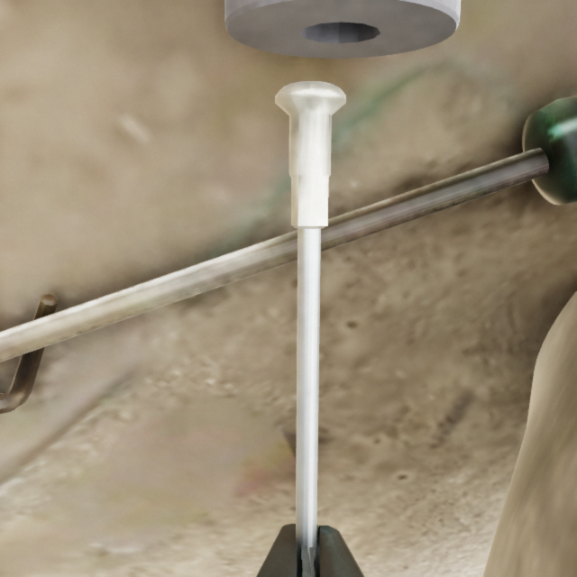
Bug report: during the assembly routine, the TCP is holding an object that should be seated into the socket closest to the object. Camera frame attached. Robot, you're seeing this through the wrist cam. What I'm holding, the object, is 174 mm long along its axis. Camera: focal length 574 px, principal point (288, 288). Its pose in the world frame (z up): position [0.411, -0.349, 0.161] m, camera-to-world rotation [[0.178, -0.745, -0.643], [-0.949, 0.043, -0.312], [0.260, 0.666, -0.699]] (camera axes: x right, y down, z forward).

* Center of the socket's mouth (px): (340, 33)
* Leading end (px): (310, 83)
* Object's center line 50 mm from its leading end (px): (307, 448)
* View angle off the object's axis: 80 deg
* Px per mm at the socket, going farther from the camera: 2.0
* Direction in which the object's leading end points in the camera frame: [0.00, -0.99, -0.16]
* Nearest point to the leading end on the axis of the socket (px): (338, 88)
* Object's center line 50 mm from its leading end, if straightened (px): (304, 446)
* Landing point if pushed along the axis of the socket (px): (311, 26)
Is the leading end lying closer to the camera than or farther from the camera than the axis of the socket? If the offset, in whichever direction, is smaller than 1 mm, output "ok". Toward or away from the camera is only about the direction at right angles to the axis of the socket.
Closer
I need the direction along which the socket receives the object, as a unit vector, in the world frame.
[0.85, 0.00, -0.53]
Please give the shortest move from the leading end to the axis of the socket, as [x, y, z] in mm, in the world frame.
[-0.9, -4.6, -1.4]
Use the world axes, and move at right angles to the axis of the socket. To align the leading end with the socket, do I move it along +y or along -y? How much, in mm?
-y, 4.6 mm
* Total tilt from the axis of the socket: 1 deg
